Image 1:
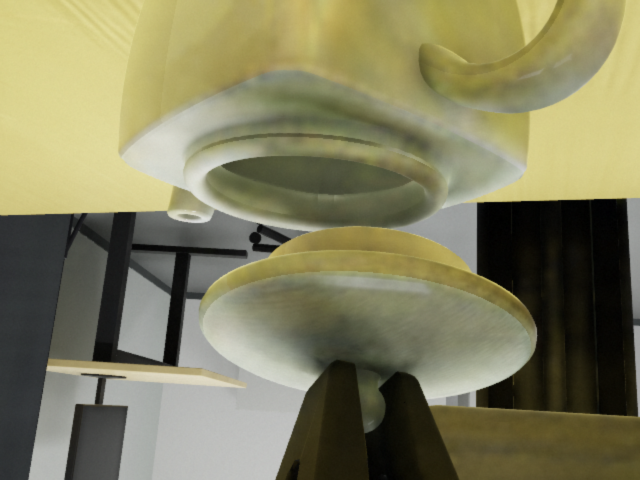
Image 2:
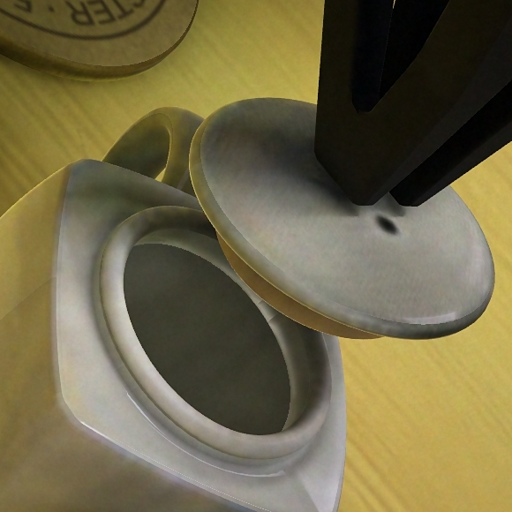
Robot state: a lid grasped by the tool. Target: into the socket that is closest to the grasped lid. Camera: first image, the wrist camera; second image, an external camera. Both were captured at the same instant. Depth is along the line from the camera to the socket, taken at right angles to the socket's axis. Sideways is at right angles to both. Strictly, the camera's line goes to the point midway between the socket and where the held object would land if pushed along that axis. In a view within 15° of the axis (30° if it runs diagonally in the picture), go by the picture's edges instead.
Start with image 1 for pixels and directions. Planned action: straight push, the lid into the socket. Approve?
Not yet. Tilt the lid's back end 16 deg to the far side, pivoting on its leading end. Shift the lid 10.5 mm left and 1.1 mm to the far side. Then push it straight in.
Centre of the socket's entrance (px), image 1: (314, 198)
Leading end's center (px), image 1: (367, 280)
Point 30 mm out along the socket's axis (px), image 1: (302, 364)
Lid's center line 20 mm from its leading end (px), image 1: (360, 390)
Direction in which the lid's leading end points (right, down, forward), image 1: [0.10, -0.85, 0.51]
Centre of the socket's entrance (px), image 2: (223, 325)
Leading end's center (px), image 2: (312, 262)
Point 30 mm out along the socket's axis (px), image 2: (339, 233)
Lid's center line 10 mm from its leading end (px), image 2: (340, 219)
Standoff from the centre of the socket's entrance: 14.8 mm
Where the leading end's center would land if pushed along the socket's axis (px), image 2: (257, 306)
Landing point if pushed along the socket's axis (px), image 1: (371, 200)
